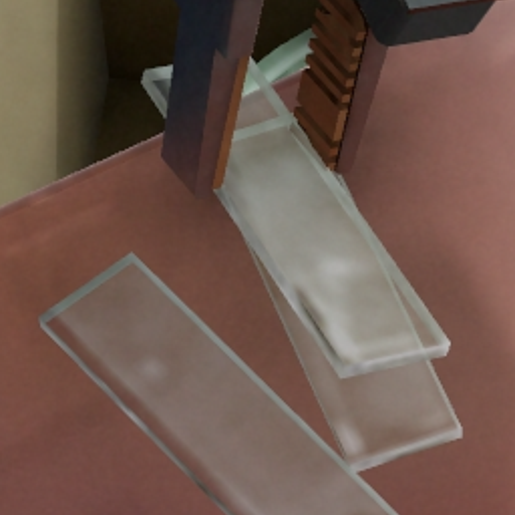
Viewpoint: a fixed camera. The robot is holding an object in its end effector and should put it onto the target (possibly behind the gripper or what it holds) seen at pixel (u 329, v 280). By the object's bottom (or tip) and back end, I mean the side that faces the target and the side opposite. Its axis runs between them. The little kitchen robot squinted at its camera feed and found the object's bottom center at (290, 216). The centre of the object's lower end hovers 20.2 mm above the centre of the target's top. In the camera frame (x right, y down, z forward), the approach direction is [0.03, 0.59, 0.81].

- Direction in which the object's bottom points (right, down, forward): [-0.25, 0.73, 0.64]
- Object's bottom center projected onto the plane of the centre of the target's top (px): (294, 271)

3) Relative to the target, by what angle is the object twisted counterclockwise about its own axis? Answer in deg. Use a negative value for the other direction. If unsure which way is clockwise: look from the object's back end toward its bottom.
+7

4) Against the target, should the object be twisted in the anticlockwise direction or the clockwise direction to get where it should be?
clockwise

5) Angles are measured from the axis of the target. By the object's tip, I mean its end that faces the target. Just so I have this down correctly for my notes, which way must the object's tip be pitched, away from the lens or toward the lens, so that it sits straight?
Away

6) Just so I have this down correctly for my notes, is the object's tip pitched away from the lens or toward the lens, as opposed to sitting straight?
Toward

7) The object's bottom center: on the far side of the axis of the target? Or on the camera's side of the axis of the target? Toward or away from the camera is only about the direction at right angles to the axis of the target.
Far side
